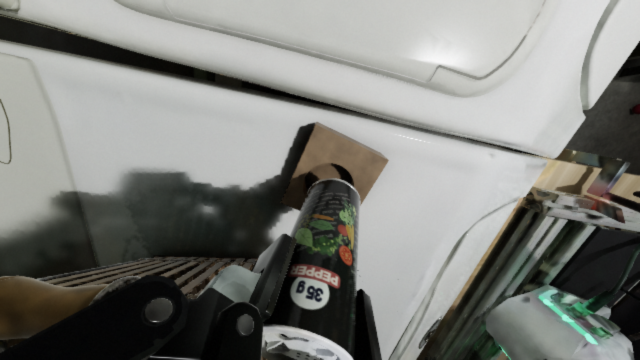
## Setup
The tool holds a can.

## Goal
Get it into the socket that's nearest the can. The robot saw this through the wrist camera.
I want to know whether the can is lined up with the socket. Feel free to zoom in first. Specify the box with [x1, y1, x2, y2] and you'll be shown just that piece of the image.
[160, 20, 500, 360]
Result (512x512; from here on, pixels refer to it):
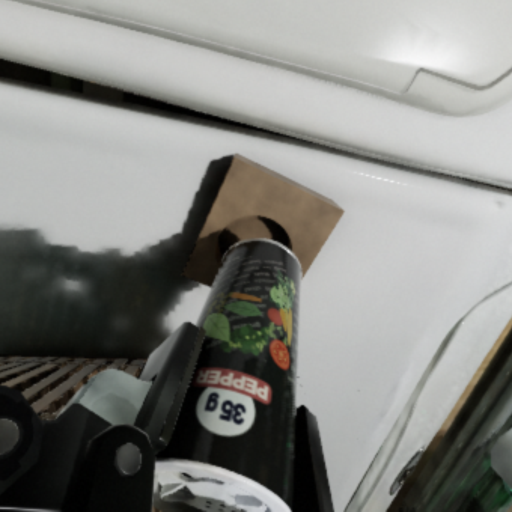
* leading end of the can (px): (260, 272)
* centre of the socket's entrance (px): (253, 252)
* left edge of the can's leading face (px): (221, 269)
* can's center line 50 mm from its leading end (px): (241, 356)
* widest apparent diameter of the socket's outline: 77 px
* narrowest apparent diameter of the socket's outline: 70 px
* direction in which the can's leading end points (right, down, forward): [0.19, -0.52, 0.83]
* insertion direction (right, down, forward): [0.03, -0.37, 0.93]
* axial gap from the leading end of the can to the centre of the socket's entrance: 25 mm
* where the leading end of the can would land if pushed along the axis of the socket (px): (259, 252)
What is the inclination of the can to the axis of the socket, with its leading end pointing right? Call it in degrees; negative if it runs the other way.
10
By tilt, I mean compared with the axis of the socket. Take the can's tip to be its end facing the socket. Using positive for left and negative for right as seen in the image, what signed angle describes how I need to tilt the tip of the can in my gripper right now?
10°
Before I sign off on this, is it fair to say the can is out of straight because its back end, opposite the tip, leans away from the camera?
Yes
